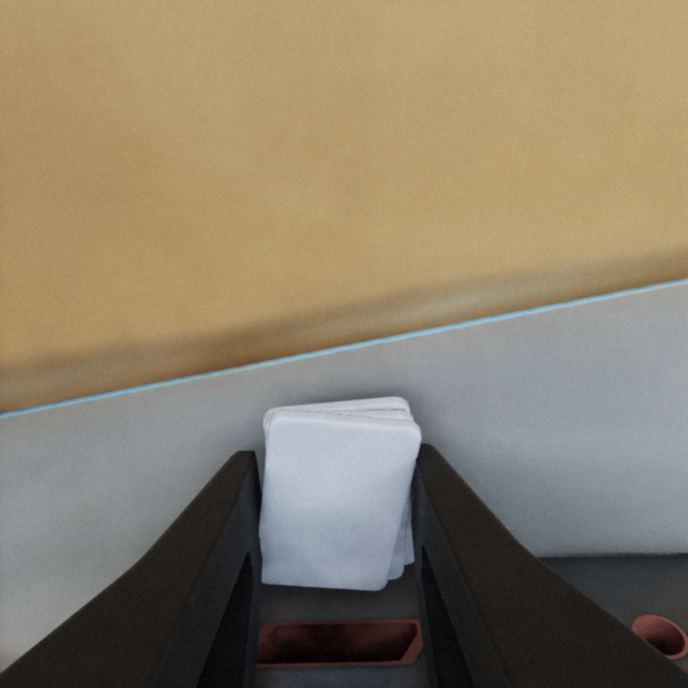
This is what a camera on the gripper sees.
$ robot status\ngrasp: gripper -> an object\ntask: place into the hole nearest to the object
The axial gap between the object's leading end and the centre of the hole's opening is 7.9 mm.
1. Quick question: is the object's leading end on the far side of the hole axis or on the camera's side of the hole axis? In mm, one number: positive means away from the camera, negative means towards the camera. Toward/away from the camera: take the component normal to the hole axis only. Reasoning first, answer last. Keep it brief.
Leading end at [338, 579], hole at [336, 642]
Gap along the axis ≈ 7.9 mm
Pushed straight in, it lands at [338, 613]
Its miss has a component of 29.0 px away from the camera
Scale that way ≈ 4.94 px/mm
Offset = 29.0 / 4.94 = 5.9 mm
Answer: 5.9

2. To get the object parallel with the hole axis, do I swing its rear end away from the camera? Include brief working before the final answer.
Leading end at [338, 579]
30 mm back along its center line: [339, 435]
If it were straight, that would be at [339, 425]
The difference has a component of 9.4 px towards the camera
At about 3.96 px/mm, that's 9.4 / 3.96 = 2.4 mm
Its rear end leans asin(2.4 / 30) = 5° that way, so its leading end points away from the camera
Answer: Yes

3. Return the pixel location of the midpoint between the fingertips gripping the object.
[335, 477]

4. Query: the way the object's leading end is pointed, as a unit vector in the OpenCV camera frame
[-0.01, 0.85, 0.52]

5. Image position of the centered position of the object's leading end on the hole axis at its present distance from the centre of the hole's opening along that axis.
[336, 607]

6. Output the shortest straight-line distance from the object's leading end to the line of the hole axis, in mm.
5.9

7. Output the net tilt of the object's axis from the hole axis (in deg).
5
